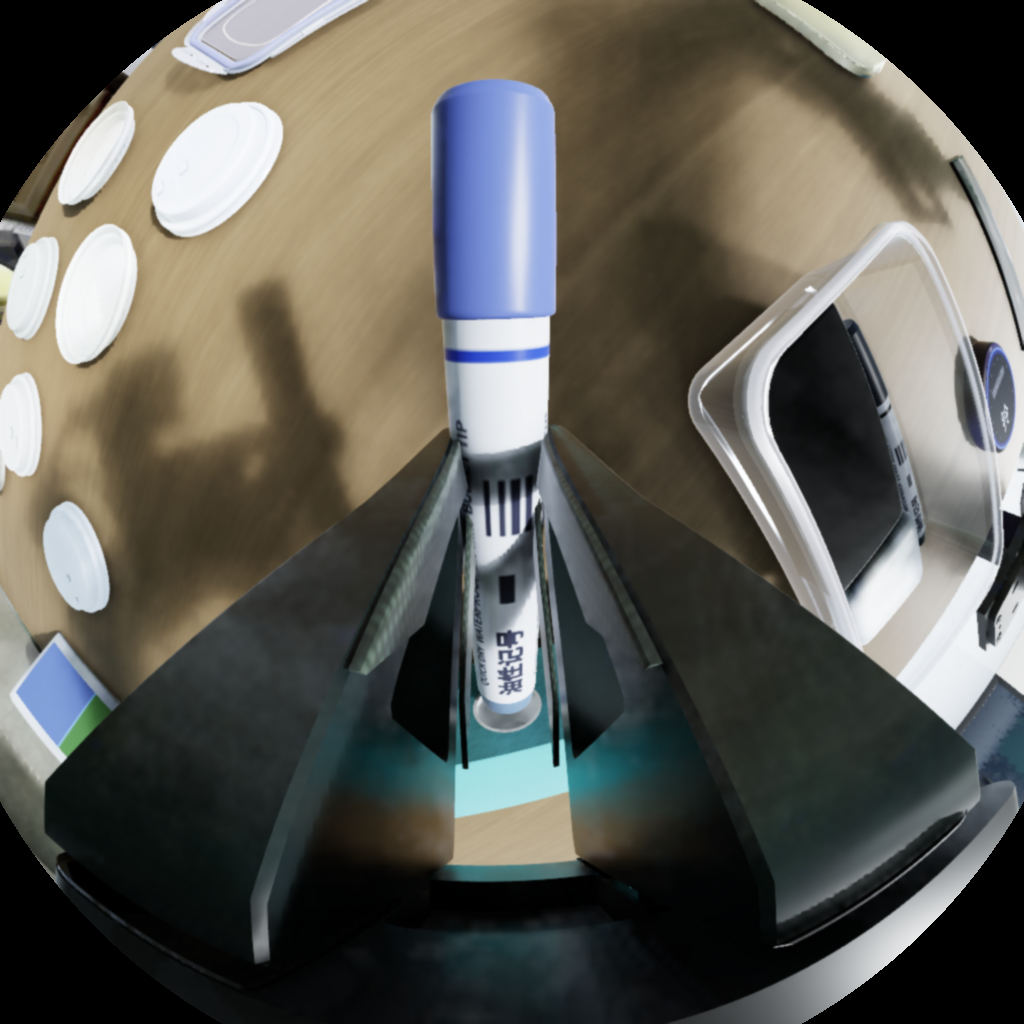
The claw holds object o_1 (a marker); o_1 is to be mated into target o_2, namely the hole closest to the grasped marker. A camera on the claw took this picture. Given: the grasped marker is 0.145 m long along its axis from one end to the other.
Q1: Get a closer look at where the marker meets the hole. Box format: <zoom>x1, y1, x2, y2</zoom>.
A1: <zoom>370, 550, 620, 800</zoom>
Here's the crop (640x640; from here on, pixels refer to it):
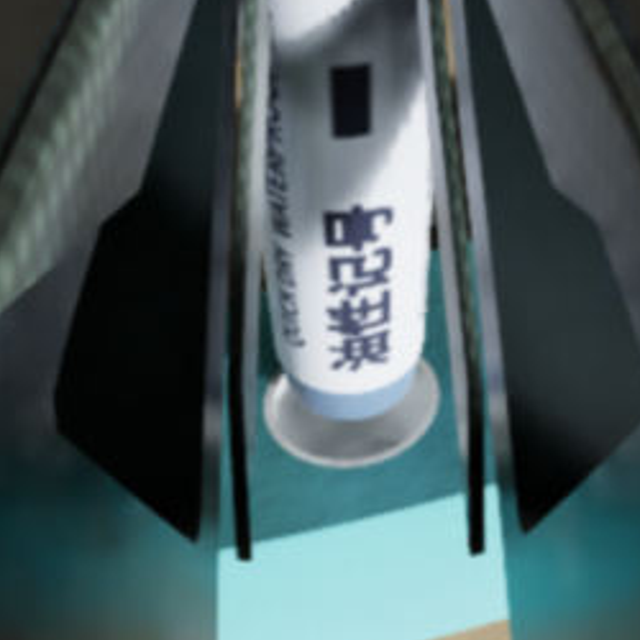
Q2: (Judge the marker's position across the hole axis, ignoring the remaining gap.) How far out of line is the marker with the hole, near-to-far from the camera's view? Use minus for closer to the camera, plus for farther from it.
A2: +3 mm
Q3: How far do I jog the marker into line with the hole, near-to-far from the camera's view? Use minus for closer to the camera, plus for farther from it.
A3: -3 mm
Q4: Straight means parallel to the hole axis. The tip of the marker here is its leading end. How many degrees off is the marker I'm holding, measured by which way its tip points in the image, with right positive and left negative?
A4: -4.6°
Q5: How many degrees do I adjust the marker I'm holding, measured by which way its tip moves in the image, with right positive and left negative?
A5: 4.6°
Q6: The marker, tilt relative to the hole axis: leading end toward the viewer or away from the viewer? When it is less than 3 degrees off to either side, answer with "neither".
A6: neither
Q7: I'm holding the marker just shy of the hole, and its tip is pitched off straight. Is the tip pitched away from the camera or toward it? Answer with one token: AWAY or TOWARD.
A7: AWAY
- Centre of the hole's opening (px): (351, 399)
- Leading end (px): (350, 375)
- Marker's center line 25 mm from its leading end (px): (345, 248)
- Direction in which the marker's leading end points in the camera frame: [0.01, 0.85, 0.52]
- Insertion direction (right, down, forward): [0.10, 0.86, 0.51]
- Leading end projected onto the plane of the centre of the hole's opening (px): (351, 378)
